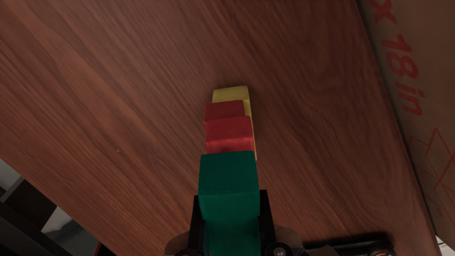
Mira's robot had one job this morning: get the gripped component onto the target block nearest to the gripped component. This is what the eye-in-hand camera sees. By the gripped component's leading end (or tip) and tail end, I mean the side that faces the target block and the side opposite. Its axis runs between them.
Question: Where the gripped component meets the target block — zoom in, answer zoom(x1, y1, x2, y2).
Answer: zoom(150, 90, 300, 240)
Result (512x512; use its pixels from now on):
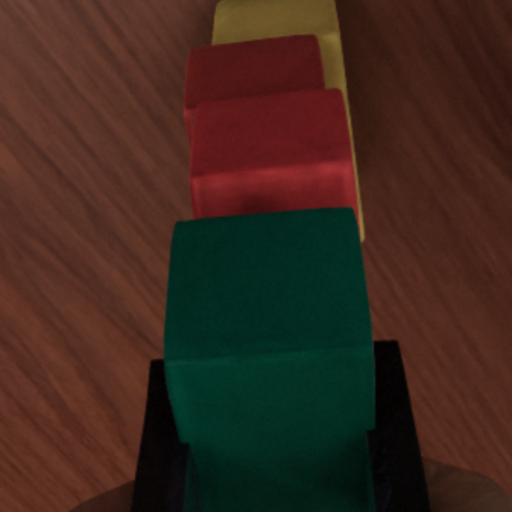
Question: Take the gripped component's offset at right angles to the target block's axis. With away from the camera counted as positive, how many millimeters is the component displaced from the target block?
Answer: -2.0 mm
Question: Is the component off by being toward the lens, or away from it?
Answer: Toward the lens, 2.0 mm.
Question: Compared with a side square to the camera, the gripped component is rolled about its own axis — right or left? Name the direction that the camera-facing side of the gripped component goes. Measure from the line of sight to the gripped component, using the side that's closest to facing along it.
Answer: left
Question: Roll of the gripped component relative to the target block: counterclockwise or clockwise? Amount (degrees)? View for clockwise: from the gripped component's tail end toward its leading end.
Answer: clockwise, 1.4 deg
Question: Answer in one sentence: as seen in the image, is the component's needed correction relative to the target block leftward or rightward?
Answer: Its needed correction is rightward.
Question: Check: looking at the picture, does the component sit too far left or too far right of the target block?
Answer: Too far left
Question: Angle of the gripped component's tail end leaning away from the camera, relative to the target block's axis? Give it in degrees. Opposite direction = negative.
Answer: 8.4
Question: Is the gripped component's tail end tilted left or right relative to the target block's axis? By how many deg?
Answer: right, 0.9 deg
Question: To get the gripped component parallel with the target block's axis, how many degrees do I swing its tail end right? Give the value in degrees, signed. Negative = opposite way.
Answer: -0.9
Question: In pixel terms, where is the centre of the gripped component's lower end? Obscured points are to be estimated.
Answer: [277, 335]
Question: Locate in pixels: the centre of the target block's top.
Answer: [287, 306]
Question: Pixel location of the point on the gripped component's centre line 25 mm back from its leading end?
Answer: [284, 460]
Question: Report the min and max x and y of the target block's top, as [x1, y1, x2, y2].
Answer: [182, 162, 376, 428]
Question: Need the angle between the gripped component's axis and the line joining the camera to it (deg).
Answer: 49.8 deg
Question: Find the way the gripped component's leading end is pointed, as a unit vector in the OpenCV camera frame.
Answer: [-0.03, -0.62, 0.79]
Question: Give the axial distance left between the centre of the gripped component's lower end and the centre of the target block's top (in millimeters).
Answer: 10.2 mm
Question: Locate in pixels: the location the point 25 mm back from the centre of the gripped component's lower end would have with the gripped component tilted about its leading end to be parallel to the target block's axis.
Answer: [280, 445]
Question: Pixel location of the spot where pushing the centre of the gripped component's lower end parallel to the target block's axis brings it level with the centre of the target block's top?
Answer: [276, 297]
